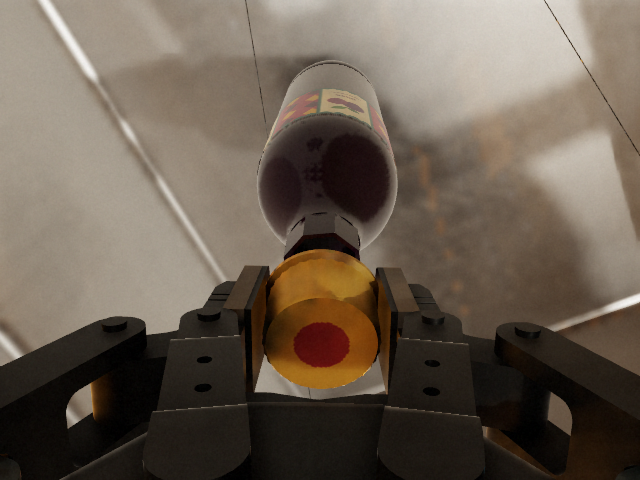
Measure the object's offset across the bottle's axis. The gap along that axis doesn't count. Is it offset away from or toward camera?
Toward
